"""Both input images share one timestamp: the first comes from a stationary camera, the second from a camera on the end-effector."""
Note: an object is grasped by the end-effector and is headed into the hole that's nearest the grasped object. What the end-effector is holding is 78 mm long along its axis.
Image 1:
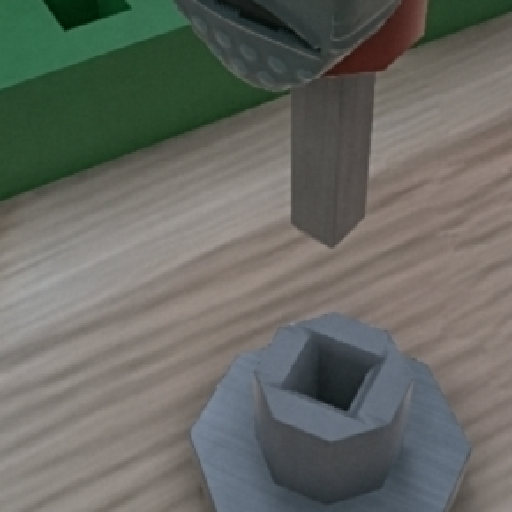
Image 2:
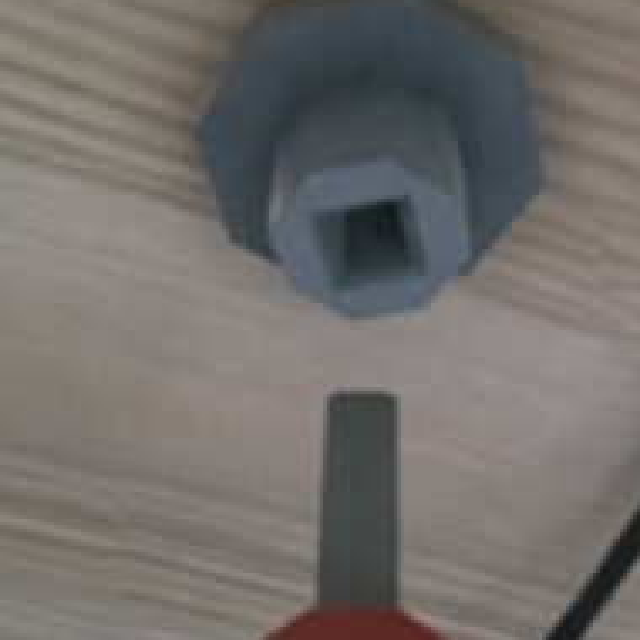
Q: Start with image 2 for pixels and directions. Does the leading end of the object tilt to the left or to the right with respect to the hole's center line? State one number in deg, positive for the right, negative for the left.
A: 0

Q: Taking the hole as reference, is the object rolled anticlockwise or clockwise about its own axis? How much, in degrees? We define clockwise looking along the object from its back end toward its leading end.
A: Clockwise, 12 degrees

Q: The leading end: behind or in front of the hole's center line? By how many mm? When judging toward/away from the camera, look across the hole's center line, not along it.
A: In front, 2.1 mm

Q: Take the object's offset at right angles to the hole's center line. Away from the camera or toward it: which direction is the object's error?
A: Toward the camera.

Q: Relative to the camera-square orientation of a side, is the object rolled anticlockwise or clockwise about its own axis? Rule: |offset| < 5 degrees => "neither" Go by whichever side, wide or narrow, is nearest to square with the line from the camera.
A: neither

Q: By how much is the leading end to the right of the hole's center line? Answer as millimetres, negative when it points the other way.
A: -0.4

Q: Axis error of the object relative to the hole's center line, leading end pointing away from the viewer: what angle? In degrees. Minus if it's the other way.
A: 1

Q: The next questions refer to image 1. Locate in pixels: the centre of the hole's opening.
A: [333, 373]

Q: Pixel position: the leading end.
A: [327, 228]

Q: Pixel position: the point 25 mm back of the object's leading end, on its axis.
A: [332, 89]

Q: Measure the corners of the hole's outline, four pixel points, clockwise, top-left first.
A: [314, 334], [381, 359], [352, 415], [283, 387]

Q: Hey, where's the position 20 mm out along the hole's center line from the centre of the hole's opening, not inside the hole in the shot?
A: [338, 295]

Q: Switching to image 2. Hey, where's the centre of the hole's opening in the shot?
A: [369, 244]

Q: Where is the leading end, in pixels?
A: [362, 410]

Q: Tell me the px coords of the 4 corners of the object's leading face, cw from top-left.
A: [328, 385], [396, 385], [395, 435], [330, 435]

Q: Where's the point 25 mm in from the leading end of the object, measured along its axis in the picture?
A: [358, 591]

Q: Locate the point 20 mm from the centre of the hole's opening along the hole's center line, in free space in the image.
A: [367, 345]

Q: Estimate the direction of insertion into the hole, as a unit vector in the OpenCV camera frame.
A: [0.02, -0.63, 0.77]

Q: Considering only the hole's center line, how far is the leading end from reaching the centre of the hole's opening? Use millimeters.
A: 33.4 mm

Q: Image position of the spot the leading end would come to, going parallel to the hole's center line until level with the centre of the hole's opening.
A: [366, 231]

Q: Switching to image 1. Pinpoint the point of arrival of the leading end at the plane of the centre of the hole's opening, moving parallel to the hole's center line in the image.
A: [320, 368]

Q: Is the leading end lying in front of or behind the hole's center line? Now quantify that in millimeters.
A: Behind, 0.9 mm
